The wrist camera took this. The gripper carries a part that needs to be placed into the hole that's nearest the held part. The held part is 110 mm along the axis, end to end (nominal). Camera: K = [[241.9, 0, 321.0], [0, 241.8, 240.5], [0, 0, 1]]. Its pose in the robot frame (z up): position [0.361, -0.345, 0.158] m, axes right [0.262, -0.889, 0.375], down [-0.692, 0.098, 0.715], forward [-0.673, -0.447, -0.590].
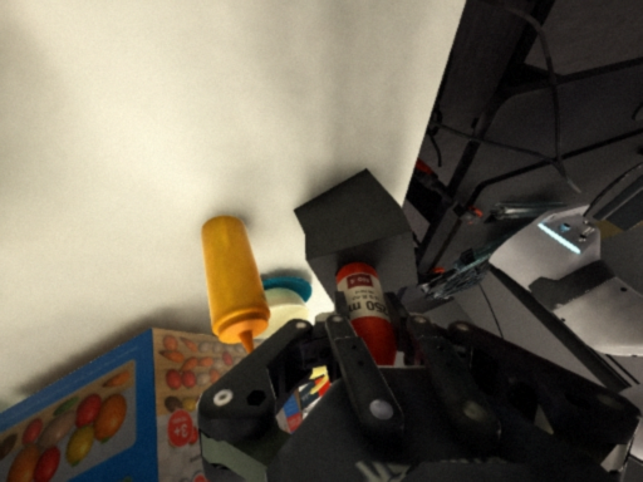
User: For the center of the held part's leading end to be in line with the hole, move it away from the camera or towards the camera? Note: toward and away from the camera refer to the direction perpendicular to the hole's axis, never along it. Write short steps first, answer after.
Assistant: Leading end at (355, 276), hole at (355, 276)
Gap along the axis ≈ 4.2 mm
Pushed straight in, it lands at (355, 272)
Its miss has a component of 4.0 px towards the camera
Scale that way ≈ 0.72 px/mm
Offset = 4.0 / 0.72 = 5.6 mm
=> Away
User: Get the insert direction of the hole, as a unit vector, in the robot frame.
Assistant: [0.00, -0.33, -0.94]
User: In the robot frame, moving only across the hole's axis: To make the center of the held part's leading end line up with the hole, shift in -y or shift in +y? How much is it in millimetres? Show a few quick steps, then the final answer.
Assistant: Move right ≈ -0.2 mm, along [0.46, -0.84, 0.29]
Move away from the camera ≈ 5.6 mm, along [-0.89, -0.44, 0.15]
y: -0.2 × -0.84 + 5.6 × -0.44 = -2.3 mm
=> -y, 2.3 mm
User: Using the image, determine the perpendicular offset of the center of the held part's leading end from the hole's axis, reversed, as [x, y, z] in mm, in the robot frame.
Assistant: [-5.1, -2.3, 0.8]
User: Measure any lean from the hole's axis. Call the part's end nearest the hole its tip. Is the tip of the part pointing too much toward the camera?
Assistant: No
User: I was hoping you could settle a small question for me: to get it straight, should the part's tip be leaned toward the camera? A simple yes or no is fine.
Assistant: Yes
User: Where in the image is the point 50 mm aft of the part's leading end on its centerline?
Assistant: (366, 329)
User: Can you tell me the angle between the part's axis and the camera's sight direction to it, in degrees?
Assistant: 42°
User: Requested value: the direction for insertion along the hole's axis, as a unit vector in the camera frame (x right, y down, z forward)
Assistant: [-0.06, -0.71, 0.70]
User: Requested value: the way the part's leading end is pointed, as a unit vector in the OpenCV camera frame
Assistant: [-0.02, -0.55, 0.84]
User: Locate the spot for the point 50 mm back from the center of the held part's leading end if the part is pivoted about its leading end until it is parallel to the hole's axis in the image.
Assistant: (367, 337)
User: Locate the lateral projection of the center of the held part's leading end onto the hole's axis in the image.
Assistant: (356, 280)
